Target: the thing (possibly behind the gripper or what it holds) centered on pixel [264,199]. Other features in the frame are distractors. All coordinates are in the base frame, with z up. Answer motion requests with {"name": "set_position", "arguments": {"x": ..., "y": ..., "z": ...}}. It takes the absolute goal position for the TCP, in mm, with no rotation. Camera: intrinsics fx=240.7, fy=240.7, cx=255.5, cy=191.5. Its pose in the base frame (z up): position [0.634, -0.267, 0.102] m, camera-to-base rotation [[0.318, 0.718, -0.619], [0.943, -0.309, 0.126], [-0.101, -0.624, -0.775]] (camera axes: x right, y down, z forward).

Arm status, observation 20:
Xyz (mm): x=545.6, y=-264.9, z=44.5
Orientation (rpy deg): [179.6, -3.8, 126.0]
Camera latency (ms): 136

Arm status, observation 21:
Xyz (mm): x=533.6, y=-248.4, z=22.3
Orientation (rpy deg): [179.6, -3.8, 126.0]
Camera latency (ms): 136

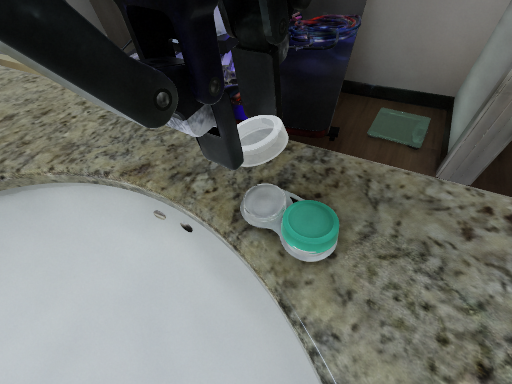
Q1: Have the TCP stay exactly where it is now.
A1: {"name": "set_position", "arguments": {"x": 533.6, "y": -248.4, "z": 22.3}}

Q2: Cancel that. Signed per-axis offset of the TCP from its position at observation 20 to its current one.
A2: x=-12.0, y=16.5, z=-22.2
